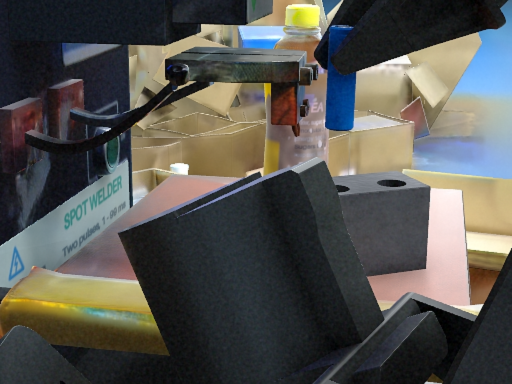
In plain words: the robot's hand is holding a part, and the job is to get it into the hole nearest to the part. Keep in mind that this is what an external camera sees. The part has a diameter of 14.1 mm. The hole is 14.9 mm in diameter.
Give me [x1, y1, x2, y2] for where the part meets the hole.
[220, 30, 400, 210]
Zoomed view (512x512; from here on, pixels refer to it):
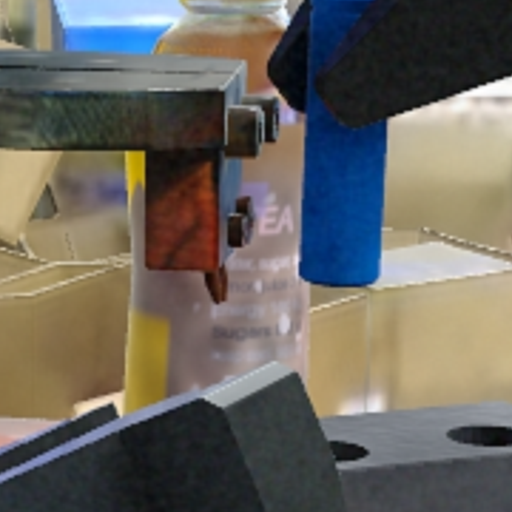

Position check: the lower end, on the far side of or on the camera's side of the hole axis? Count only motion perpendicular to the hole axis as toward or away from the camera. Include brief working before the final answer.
Lower end at (338, 280), hole at (325, 451)
Gap along the axis ≈ 28.6 mm
Pushed straight in, it lands at (334, 439)
Its miss has a component of 12.4 px away from the camera
Scale that way ≈ 1.46 px/mm
Offset = 12.4 / 1.46 = 8.5 mm
Final answer: far side

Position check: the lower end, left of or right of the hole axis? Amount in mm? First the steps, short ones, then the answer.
Lower end at (338, 280), hole at (325, 451)
Gap along the axis ≈ 28.6 mm
Pushed straight in, it lands at (334, 439)
Its miss has a component of 8.0 px right
Scale that way ≈ 5.72 px/mm
Offset = 8.0 / 5.72 = 1.4 mm
Final answer: right, 1.4 mm

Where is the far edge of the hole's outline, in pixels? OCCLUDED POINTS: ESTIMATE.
(326, 440)

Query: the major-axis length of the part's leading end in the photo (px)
81 px

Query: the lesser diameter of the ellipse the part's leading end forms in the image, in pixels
16 px

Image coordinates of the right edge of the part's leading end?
(379, 282)

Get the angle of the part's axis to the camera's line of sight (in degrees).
79°

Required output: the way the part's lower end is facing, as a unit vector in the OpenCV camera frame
[-0.03, 0.96, 0.26]

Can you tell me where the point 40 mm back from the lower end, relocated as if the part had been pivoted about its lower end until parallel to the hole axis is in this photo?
(345, 49)

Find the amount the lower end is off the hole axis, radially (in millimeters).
8.6 mm
